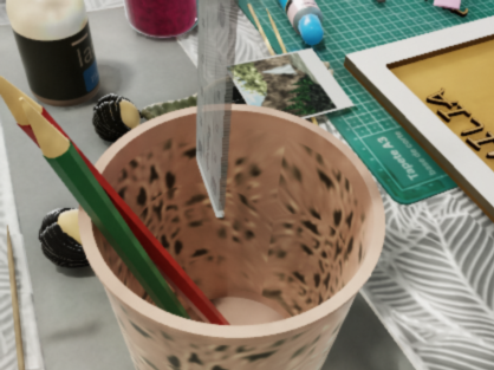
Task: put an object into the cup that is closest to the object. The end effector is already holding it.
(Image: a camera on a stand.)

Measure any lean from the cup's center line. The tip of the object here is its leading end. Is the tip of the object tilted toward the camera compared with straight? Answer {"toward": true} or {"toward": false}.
{"toward": true}
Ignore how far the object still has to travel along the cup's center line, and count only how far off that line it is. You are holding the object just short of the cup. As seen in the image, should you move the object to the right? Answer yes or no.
Yes
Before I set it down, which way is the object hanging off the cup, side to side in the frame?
Left
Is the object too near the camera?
No
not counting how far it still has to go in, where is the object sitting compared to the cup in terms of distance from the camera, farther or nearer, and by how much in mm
farther, 3 mm
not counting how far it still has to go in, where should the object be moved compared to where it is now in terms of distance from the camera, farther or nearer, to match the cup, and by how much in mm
nearer, 3 mm
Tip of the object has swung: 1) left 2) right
1
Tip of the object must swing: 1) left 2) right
2
